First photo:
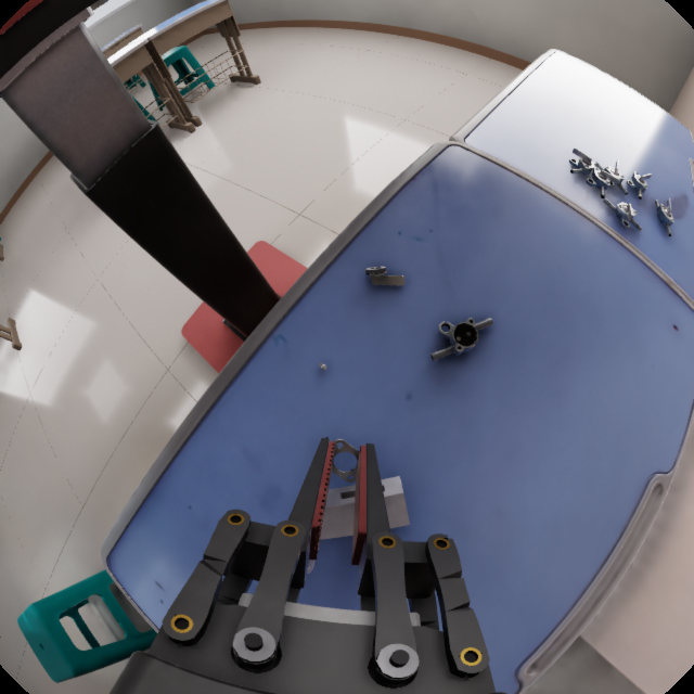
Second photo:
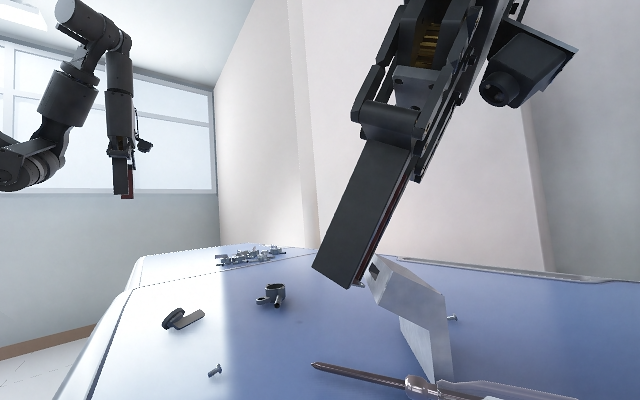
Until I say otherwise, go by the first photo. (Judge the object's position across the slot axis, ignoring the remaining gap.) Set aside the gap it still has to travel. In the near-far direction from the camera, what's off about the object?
It's too far from the camera.
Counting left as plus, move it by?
-4.0 mm
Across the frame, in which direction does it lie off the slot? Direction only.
left
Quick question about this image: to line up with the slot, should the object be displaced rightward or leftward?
It should be displaced rightward.
